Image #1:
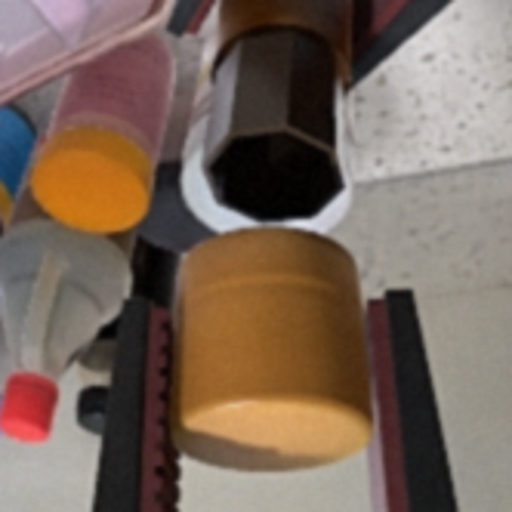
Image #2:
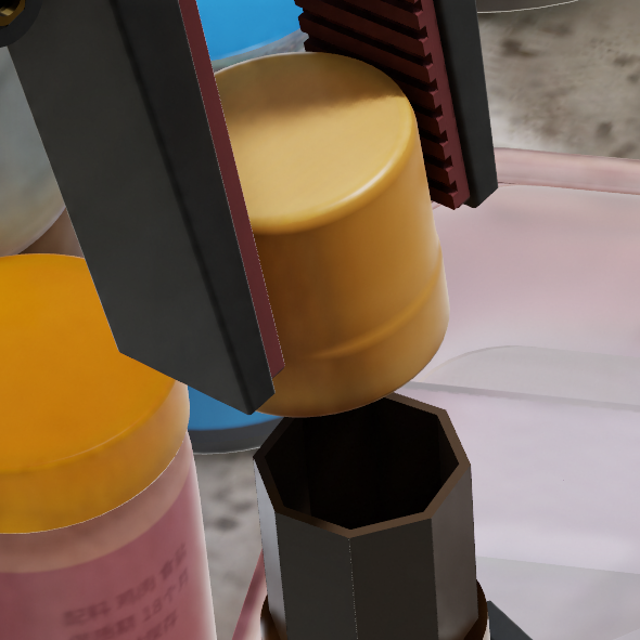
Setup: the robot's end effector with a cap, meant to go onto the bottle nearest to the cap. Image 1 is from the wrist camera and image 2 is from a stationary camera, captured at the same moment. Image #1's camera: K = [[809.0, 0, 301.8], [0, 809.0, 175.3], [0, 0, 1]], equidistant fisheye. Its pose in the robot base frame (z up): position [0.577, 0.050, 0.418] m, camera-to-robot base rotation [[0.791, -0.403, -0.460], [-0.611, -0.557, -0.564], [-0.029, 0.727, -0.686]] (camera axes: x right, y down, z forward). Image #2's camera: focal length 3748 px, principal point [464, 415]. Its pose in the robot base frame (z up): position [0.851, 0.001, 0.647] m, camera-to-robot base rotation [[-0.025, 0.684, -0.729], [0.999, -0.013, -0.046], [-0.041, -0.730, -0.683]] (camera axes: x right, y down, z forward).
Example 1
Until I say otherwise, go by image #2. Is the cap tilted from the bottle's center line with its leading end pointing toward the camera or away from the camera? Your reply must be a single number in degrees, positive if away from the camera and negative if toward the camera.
0
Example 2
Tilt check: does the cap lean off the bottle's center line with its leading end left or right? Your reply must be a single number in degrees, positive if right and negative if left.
6
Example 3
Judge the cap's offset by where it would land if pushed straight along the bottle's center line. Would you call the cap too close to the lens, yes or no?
No
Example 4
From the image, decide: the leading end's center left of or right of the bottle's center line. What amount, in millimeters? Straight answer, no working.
Left, 3.5 mm
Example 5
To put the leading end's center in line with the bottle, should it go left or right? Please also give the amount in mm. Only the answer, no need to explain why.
Right, 3.5 mm
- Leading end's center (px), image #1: [267, 277]
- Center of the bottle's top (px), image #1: [273, 178]
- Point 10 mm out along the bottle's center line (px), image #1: [270, 217]
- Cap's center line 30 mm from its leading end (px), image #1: [272, 430]
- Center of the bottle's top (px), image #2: [360, 459]
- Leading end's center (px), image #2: [322, 328]
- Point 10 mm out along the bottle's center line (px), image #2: [356, 402]
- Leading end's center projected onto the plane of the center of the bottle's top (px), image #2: [332, 443]
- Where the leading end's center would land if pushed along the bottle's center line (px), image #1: [273, 195]
